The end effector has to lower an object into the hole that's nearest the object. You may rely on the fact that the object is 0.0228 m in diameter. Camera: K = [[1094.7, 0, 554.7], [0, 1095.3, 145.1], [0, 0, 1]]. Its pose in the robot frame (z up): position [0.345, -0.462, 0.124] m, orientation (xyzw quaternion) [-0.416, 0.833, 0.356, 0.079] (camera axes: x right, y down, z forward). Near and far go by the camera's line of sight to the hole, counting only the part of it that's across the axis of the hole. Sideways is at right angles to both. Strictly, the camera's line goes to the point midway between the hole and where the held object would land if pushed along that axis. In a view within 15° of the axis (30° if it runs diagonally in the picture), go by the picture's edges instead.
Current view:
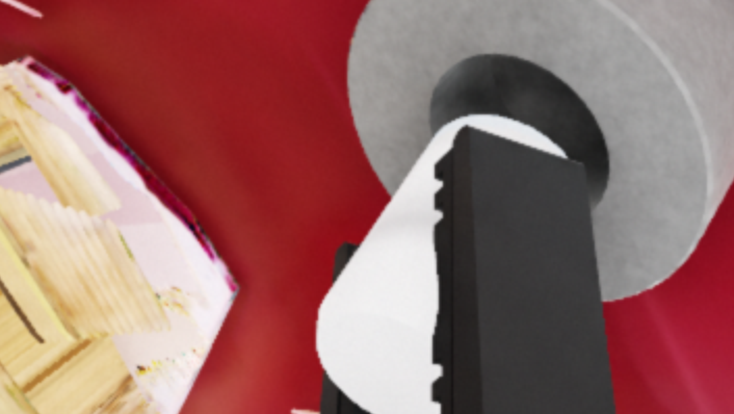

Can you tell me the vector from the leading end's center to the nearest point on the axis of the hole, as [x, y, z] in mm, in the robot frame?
[3.4, -4.8, 0.0]

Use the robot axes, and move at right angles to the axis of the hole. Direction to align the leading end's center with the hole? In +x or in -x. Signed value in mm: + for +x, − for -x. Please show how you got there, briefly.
Move right ≈ -2.3 mm, along [-0.98, -0.22, 0.00]
Move away from the camera ≈ -5.4 mm, along [-0.22, 0.98, 0.00]
x: -2.3 × -0.98 + -5.4 × -0.22 = 3.4 mm
=> 3.4

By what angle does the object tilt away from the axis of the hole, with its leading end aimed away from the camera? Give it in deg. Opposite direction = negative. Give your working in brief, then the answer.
Leading end at [505, 186]
30 mm back along its center line: [401, 358]
If it were straight, that would be at [378, 338]
The difference has a component of 1.7 px away from the camera
At about 5.23 px/mm, that's 1.7 / 5.23 = 0.3 mm
Its rear end leans asin(0.3 / 30) = 1° that way, so its leading end points towards the camera
=> -1

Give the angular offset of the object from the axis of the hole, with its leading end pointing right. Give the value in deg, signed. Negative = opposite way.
-6

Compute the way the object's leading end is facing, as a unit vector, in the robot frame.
[0.11, 0.01, -0.99]

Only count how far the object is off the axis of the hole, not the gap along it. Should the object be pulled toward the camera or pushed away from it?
pulled

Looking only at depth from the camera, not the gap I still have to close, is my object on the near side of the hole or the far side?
It's on the far side.
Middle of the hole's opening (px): [516, 145]
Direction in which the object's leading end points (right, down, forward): [0.35, -0.60, 0.72]
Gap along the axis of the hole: 1.6 mm
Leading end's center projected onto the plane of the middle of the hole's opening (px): [511, 179]
